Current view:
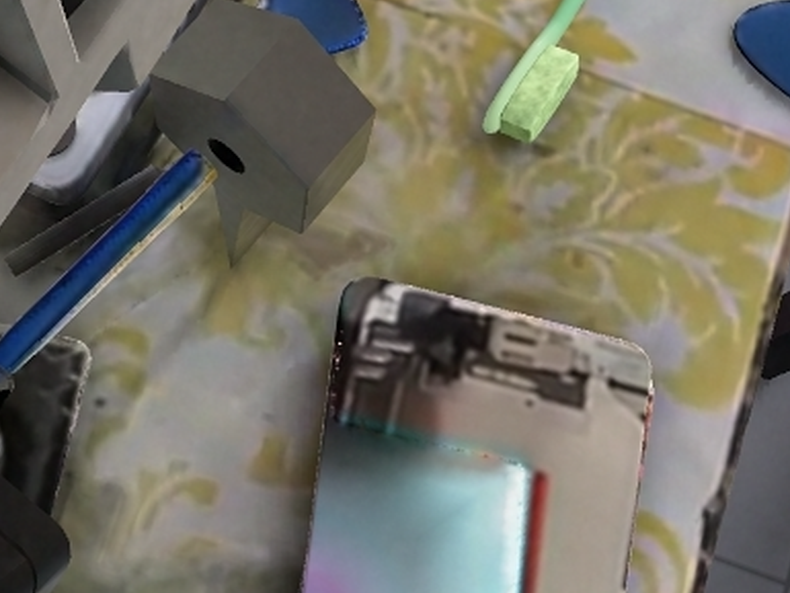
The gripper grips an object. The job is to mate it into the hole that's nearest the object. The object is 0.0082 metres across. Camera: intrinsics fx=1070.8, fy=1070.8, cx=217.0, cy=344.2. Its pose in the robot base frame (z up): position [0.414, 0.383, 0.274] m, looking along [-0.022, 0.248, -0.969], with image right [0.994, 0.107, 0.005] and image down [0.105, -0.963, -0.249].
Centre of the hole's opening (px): [226, 156]
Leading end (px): [203, 163]
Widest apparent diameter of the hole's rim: 49 px
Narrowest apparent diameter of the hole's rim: 16 px
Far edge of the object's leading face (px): [199, 167]
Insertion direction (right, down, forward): [0.64, -0.75, 0.19]
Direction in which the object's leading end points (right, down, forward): [0.68, -0.70, 0.20]
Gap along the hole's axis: 5.2 mm
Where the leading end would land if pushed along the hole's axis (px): [219, 145]
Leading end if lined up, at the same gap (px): [210, 174]
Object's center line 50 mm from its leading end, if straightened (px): [38, 346]

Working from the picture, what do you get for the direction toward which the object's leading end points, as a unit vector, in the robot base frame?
[0.60, 0.80, -0.01]

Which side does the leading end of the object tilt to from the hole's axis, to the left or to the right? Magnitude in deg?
Right, 3.4°

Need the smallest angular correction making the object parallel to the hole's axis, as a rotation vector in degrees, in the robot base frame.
[1, 0, 3]

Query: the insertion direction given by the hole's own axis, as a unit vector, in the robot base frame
[0.55, 0.83, 0.00]
